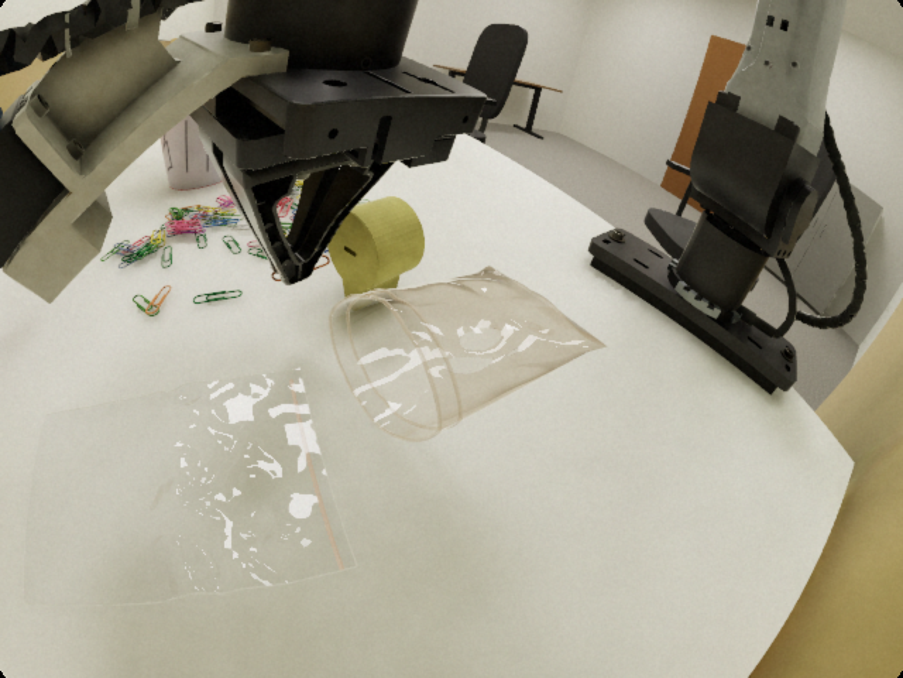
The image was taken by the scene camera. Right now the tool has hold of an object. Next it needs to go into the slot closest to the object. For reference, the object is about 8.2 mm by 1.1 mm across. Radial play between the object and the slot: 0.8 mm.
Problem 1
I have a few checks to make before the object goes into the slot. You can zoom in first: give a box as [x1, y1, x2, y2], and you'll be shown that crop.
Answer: [260, 150, 410, 300]
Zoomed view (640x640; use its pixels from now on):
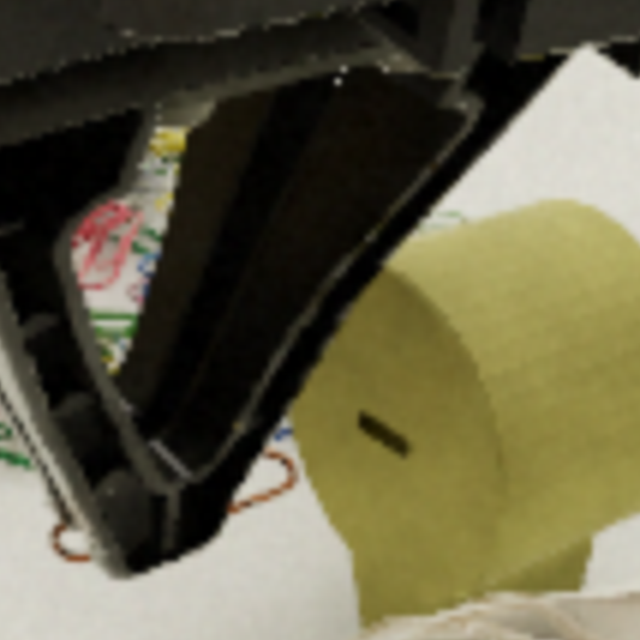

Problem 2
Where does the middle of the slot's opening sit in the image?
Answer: (383, 434)

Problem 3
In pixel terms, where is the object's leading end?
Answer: (292, 461)

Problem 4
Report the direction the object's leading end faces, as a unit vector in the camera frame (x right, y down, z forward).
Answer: [0.63, -0.41, 0.66]

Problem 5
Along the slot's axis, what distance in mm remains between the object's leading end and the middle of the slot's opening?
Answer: 11.0 mm

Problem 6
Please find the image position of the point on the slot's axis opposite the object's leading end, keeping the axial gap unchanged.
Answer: (308, 465)

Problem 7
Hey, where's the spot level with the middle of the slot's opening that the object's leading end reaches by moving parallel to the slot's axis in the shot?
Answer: (367, 431)

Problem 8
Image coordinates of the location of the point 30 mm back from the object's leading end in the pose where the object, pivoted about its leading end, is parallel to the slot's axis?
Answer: (67, 556)

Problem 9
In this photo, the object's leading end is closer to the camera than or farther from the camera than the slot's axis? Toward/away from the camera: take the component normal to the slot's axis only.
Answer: Farther

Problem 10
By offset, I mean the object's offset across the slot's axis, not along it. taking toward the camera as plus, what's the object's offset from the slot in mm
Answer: -3.2 mm

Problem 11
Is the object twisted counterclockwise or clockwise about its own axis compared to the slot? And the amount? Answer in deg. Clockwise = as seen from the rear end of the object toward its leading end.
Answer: Can't tell exactly from this view: probably between 30.0° clockwise and 8.0° counterclockwise. I'd look again from closer, or from another side.

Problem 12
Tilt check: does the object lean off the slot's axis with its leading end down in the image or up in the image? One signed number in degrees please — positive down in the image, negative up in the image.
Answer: 1.5

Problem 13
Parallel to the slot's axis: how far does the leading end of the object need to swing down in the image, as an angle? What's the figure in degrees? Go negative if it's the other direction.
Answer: -1.5

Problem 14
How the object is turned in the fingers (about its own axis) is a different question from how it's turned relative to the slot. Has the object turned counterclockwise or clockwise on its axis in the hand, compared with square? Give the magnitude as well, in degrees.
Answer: Hard to tell from this view: probably between 21.0° clockwise and 16.0° counterclockwise. I'd look again from closer, or from another side.
